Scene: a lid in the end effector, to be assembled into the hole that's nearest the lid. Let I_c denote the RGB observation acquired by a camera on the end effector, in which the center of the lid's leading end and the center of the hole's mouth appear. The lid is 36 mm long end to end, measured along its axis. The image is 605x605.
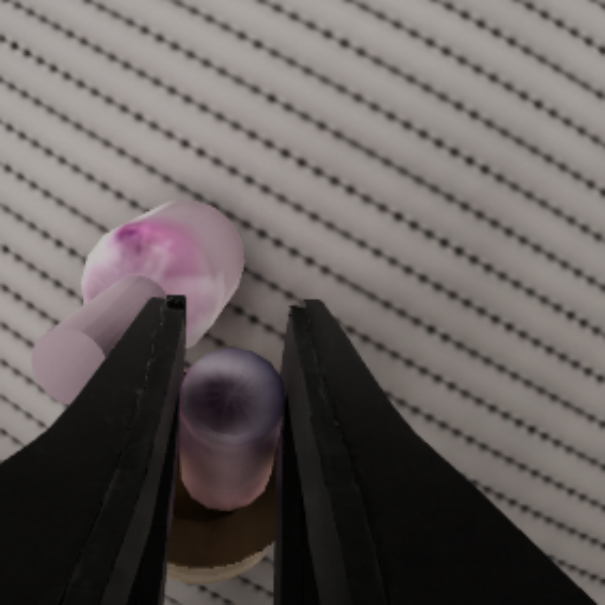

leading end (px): [225, 468]
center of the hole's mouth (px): [201, 464]
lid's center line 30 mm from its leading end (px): [231, 409]
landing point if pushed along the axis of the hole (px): [225, 470]
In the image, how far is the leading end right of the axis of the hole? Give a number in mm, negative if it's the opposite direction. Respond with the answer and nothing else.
+4.0
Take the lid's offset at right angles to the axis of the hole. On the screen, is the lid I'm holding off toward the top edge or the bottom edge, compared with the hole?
bottom
